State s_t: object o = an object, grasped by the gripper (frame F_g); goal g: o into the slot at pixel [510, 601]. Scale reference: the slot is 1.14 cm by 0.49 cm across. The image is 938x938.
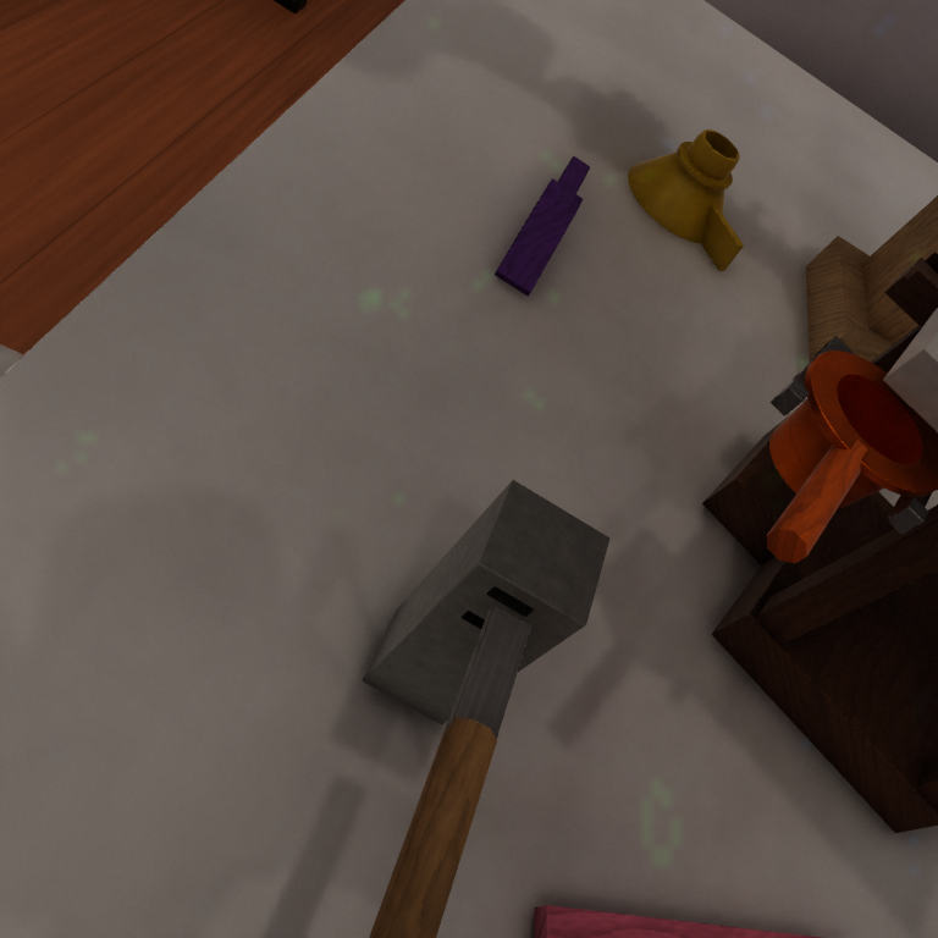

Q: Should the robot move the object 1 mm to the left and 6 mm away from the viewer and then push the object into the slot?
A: Yes. It's already straight, so go ahead.
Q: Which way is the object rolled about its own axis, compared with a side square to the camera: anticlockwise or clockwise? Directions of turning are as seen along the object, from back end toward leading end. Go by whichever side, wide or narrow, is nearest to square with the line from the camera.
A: Clockwise
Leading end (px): (510, 618)
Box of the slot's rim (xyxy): [485, 586, 535, 617]
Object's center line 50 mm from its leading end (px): (435, 839)
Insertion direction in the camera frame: [0.32, -0.69, 0.65]
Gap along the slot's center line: 8 mm
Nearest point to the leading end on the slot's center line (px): (500, 628)
